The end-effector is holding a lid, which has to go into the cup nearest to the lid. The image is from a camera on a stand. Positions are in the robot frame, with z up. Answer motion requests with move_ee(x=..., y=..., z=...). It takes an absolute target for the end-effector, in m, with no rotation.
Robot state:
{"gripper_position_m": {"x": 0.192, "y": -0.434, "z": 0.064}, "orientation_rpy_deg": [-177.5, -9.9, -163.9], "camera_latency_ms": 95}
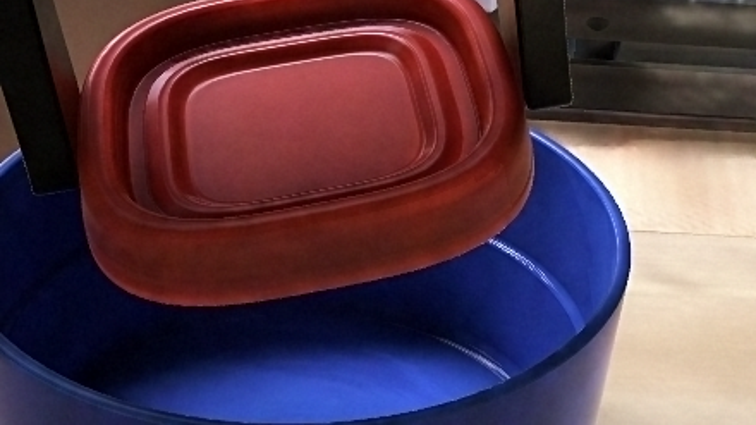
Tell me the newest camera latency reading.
95 ms

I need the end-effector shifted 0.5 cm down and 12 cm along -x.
move_ee(x=0.072, y=-0.434, z=0.059)
